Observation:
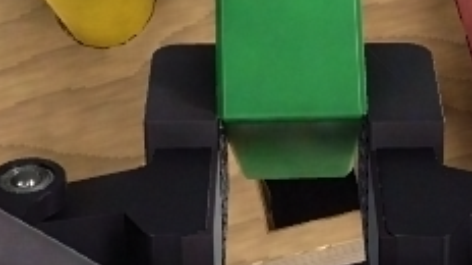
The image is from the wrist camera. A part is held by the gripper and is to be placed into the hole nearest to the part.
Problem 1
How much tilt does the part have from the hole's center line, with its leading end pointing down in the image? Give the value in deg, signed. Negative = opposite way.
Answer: -3
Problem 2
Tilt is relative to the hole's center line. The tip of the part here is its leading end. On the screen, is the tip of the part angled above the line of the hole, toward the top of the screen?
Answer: Yes
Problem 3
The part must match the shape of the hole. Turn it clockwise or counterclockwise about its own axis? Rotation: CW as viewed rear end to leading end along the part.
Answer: Counterclockwise
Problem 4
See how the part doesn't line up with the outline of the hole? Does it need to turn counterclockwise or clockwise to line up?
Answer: counterclockwise
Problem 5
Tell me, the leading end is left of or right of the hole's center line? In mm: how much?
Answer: Left, 0.4 mm
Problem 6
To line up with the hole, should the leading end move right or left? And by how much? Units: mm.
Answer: Right, 0.4 mm
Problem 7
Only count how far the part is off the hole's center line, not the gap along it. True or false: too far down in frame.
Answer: False
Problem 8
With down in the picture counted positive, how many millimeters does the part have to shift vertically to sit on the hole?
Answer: 2.0 mm
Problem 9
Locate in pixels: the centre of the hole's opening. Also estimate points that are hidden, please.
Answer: (306, 168)
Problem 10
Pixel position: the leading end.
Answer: (294, 122)
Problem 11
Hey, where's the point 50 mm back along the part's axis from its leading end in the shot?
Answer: (290, 53)
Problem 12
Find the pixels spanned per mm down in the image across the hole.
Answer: 6.7
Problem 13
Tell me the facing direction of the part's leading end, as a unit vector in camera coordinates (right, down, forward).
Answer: [0.07, 0.31, 0.95]
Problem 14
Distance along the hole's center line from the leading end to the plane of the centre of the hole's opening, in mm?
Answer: Can't tell exactly when looking along the axis: probably 18 to 42 mm. A look from the side would settle it.
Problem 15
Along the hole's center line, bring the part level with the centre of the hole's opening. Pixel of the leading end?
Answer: (303, 155)
